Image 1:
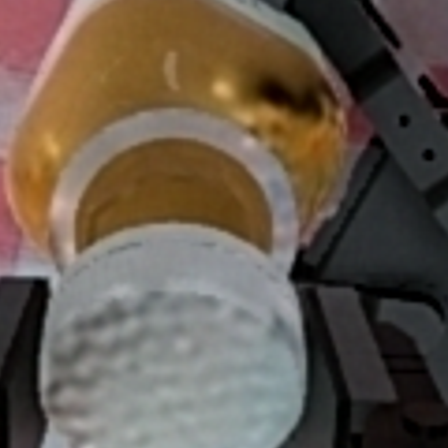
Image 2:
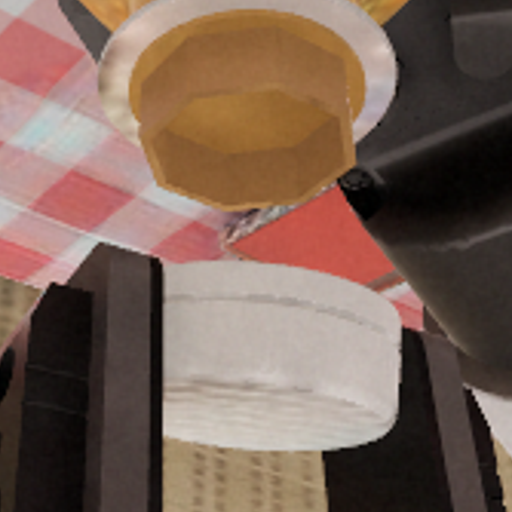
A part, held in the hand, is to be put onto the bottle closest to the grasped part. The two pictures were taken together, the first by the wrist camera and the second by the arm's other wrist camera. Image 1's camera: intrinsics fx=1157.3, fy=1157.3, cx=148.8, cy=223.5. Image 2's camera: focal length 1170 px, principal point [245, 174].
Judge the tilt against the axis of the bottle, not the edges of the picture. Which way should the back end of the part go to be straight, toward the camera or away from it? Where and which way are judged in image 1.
Toward the camera, by 12°.

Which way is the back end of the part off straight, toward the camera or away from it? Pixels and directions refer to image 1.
Away from the camera, by 12°.

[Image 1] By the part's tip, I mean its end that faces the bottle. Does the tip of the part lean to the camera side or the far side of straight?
It leans to the camera side, by 12°.
